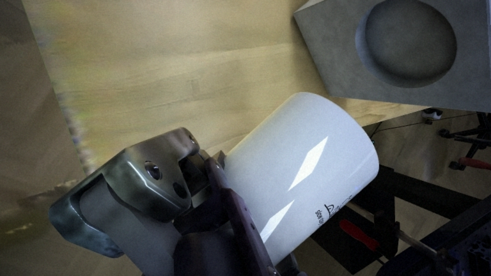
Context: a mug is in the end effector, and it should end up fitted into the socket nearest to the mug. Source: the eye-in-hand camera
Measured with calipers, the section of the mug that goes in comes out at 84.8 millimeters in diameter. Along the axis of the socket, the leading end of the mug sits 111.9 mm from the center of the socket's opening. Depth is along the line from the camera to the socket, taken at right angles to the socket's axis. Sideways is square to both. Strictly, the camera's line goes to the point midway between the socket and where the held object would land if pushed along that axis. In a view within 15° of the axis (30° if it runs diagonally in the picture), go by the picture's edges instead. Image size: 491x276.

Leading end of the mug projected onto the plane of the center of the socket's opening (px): (416, 53)

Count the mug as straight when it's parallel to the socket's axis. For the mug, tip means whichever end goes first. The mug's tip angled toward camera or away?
away
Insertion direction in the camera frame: [0.75, -0.64, 0.17]

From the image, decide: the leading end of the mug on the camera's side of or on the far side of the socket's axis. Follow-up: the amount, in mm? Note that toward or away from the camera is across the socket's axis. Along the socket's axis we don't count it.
Camera's side, 7.3 mm
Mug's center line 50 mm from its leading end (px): (278, 180)
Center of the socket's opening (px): (397, 48)
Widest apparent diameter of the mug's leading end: 117 px
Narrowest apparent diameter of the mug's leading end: 56 px
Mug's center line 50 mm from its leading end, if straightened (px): (279, 182)
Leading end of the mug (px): (326, 138)
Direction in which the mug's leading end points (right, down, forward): [0.76, -0.61, 0.22]
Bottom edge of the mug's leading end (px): (368, 181)
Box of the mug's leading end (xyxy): [287, 91, 380, 181]
